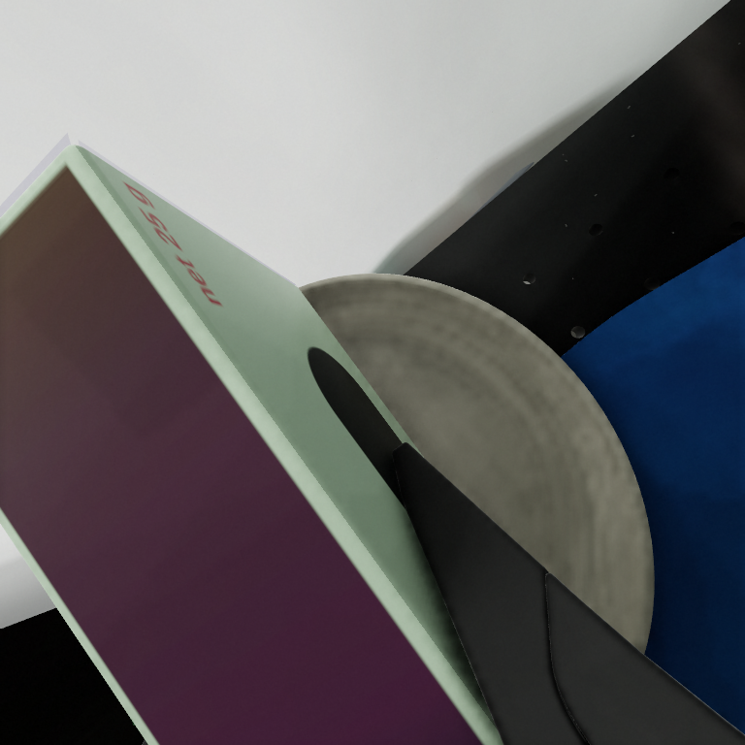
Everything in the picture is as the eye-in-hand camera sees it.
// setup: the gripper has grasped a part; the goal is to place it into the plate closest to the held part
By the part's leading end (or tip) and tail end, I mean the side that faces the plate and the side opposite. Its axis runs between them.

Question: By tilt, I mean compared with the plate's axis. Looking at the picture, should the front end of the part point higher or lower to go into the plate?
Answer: lower
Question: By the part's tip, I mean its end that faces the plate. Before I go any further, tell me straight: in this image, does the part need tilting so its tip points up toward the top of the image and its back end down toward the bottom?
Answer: No
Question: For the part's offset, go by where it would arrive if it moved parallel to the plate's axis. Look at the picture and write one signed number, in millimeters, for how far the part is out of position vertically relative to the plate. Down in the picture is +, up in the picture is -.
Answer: -27.9 mm
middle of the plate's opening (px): [341, 514]
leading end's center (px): [357, 459]
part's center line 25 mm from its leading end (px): [338, 496]
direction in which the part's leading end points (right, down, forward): [0.12, -0.05, 0.99]
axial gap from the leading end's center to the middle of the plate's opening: 17.5 mm
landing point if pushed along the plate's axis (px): [373, 447]
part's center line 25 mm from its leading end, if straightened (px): [319, 484]
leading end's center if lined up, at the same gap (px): [320, 536]
